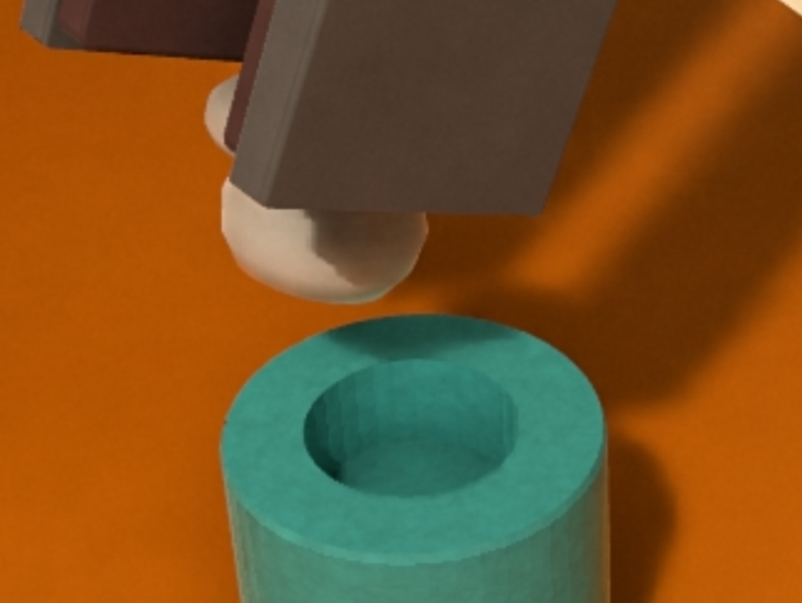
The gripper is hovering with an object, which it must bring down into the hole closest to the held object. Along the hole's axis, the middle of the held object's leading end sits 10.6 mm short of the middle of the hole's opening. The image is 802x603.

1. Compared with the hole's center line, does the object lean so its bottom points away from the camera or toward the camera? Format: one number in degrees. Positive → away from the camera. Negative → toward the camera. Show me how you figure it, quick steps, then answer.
If it were straight, the object would be seen about 55° from end-on
It's seen about 68° from end-on
Its top leans 68 - 55 = 13° away from the camera, so its bottom points toward the camera
Answer: -13
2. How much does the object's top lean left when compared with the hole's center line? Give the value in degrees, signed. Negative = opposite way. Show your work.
Bottom at (311, 269)
10 mm back along its center line: (345, 122)
If it were straight, that would be at (297, 134)
The difference has a component of 48.6 px right
At about 16.3 px/mm, that's 48.6 / 16.3 = 3.0 mm
Its top leans asin(3.0 / 10) = 17° that way, so its bottom points left
Answer: -17
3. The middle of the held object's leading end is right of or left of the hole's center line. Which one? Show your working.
Bottom at (311, 269), hole at (411, 425)
Gap along the axis ≈ 10.6 mm
Pushed straight in, it lands at (325, 400)
Its miss has a component of 83.2 px left
Scale that way ≈ 15.32 px/mm
Offset = 83.2 / 15.32 = 5.4 mm
Answer: left
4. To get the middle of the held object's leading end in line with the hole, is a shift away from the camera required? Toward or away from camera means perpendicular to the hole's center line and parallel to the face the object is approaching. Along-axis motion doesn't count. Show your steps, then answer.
Bottom at (311, 269), hole at (411, 425)
Gap along the axis ≈ 10.6 mm
Pushed straight in, it lands at (325, 400)
Its miss has a component of 32.7 px away from the camera
Scale that way ≈ 9.55 px/mm
Offset = 32.7 / 9.55 = 3.4 mm
Answer: no
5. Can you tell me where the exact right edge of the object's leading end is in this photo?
(403, 287)
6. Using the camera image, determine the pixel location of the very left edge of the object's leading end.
(218, 251)
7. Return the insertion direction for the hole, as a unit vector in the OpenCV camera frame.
[0.11, 0.83, 0.54]
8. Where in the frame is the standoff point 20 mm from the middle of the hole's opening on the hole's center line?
(390, 164)
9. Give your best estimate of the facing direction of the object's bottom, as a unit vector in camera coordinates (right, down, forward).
[-0.19, 0.91, 0.36]
